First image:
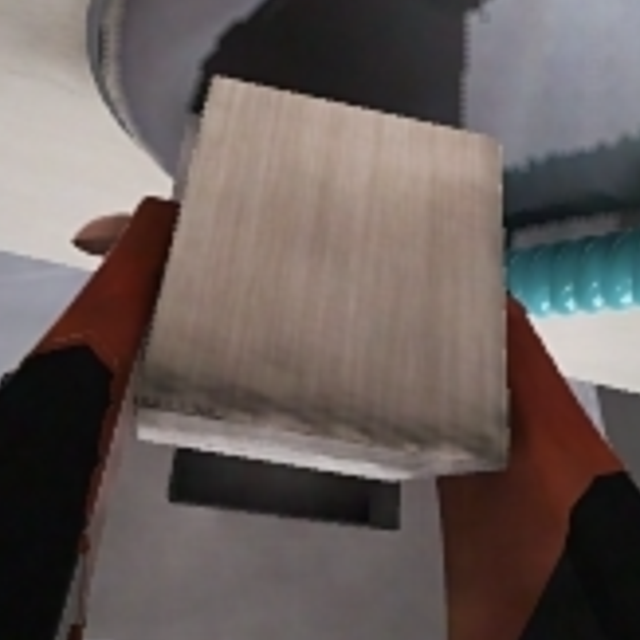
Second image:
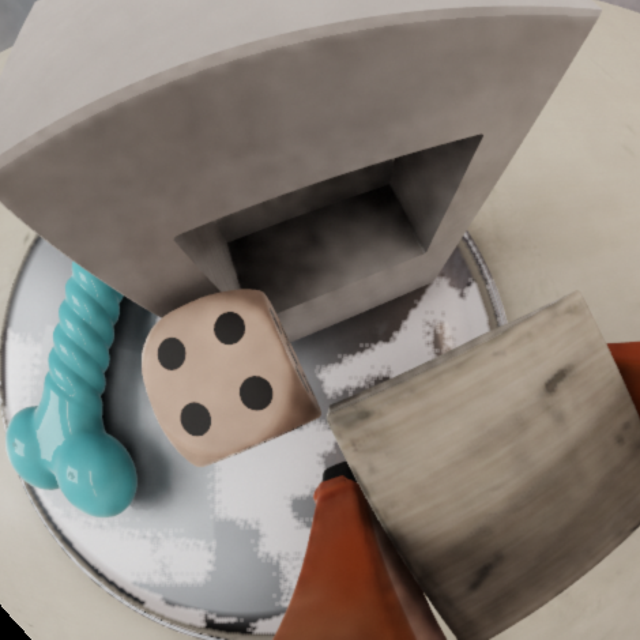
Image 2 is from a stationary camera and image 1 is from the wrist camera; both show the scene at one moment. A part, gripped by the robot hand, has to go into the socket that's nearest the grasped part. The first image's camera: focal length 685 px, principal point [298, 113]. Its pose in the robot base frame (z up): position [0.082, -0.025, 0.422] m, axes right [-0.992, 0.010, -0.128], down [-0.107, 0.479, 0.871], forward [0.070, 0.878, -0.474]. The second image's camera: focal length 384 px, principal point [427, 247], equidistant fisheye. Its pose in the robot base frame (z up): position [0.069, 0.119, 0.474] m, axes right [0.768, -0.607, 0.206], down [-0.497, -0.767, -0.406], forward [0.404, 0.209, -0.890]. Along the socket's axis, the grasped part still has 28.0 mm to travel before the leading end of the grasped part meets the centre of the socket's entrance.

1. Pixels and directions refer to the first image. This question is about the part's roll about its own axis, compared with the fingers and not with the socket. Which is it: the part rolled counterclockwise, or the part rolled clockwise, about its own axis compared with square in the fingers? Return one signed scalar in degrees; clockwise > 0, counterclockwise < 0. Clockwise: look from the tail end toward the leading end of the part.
+0.9
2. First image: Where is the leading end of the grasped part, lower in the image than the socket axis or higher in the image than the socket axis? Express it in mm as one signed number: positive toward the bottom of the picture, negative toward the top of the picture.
-9
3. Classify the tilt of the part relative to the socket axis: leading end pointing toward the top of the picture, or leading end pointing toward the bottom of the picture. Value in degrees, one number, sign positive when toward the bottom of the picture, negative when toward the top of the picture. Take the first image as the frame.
+2.7
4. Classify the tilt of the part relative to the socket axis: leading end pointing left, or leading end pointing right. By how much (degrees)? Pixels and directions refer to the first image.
left, 1.2°
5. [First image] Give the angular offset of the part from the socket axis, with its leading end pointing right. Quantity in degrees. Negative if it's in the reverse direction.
-1.2
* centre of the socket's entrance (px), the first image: [298, 389]
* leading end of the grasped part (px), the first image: [285, 326]
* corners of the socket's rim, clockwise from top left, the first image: [209, 262], [408, 295], [399, 531], [165, 502]
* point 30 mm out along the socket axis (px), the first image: [325, 373]
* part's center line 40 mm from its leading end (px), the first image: [333, 266]
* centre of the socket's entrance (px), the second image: [340, 248]
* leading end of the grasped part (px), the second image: [432, 361]
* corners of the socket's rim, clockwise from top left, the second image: [171, 237], [484, 133], [425, 253], [252, 323]
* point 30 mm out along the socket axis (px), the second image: [405, 385]
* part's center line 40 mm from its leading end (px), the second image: [510, 515]
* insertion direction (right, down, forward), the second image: [-0.45, -0.85, 0.28]
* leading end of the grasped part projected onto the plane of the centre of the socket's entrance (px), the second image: [375, 249]
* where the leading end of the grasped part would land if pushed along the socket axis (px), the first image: [266, 347]
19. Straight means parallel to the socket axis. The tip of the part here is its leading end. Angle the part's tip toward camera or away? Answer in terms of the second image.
away
